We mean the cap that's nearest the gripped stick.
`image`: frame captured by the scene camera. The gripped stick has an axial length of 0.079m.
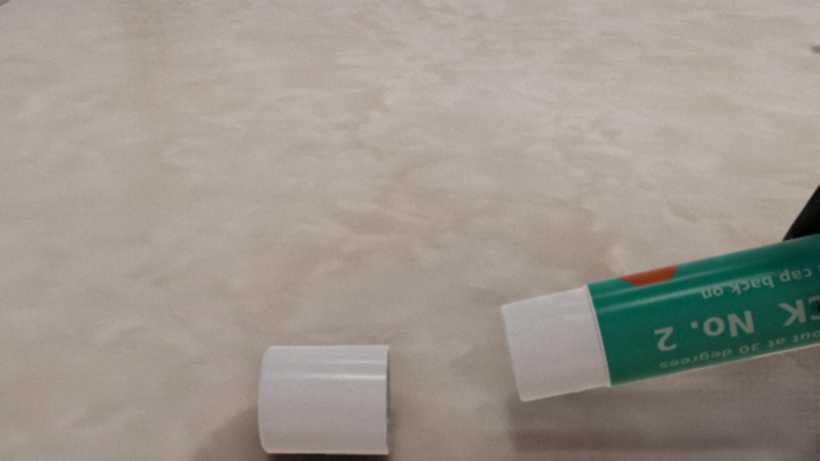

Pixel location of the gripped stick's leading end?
x=510, y=353
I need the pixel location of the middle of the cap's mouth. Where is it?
x=388, y=399
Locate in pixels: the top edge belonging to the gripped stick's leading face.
x=500, y=305
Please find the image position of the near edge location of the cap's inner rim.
x=386, y=400
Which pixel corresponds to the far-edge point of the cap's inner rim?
x=389, y=398
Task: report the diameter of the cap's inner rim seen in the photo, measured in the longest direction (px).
103 px
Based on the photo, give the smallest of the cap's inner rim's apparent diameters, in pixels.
4 px
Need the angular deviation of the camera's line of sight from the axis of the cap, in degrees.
88 degrees
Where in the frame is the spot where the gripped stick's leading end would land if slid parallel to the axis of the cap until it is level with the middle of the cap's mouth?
x=388, y=353
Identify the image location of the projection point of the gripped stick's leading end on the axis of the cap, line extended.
x=512, y=399
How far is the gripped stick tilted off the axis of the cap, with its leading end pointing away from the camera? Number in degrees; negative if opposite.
+7
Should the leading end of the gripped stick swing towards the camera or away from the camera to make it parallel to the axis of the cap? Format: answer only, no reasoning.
Towards
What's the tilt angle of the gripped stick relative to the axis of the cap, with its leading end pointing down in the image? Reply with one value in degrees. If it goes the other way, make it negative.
+12
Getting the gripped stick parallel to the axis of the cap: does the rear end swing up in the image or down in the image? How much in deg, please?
Down, 12 degrees
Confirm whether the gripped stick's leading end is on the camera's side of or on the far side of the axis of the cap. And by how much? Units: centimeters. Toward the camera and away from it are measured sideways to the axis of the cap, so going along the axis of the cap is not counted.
Unclear from this view: probably between 0.5 cm to the camera's side and 1.4 cm to the far side. A closer look or another angle would help.
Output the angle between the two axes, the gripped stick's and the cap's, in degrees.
14 degrees
